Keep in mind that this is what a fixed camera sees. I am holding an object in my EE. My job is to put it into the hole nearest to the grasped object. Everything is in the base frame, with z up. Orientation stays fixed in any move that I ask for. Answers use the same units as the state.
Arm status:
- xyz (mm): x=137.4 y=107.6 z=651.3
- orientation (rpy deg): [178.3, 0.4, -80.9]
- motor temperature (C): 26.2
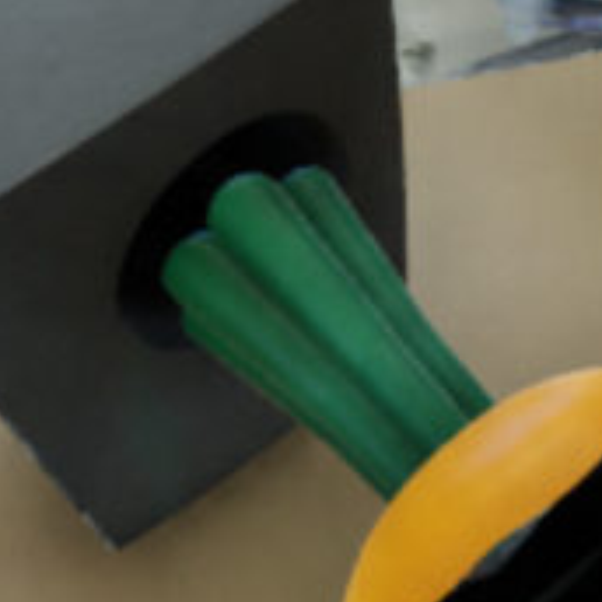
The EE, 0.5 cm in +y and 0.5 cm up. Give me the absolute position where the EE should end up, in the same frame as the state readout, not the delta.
x=137.4 y=112.6 z=656.3
